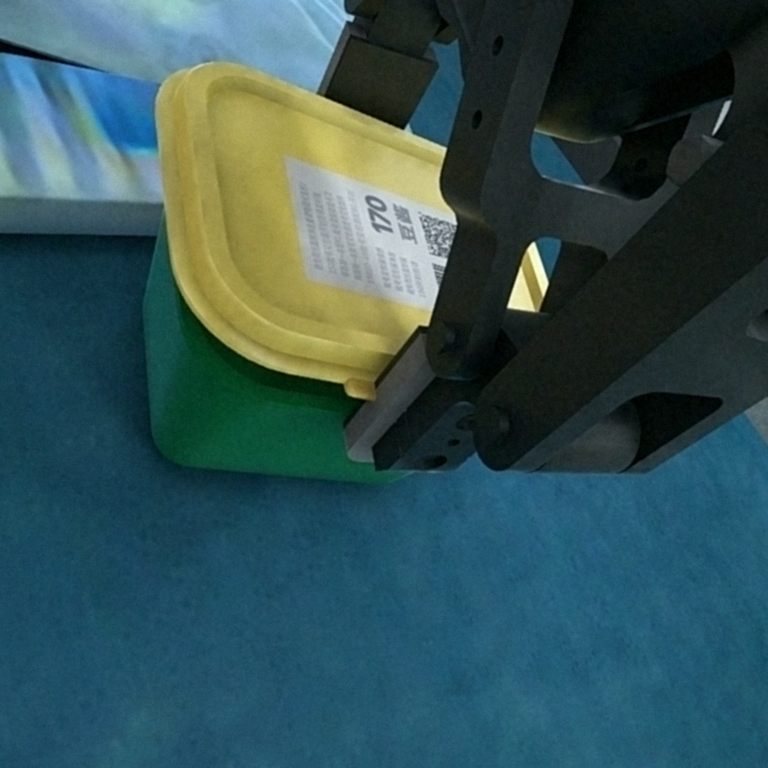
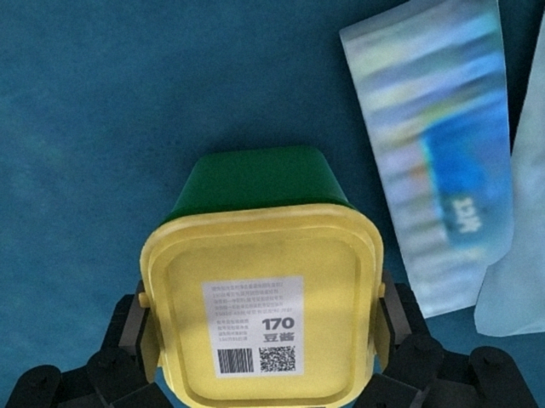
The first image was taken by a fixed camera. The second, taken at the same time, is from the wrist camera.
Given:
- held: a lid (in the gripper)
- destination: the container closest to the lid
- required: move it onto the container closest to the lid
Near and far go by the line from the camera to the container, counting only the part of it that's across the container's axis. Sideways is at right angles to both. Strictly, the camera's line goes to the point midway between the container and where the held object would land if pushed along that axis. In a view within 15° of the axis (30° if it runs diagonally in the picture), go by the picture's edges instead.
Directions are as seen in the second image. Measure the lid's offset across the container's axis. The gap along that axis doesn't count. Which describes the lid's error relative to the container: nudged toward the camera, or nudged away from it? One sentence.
It's nudged toward the camera.
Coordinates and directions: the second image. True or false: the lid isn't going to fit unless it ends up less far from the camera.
False
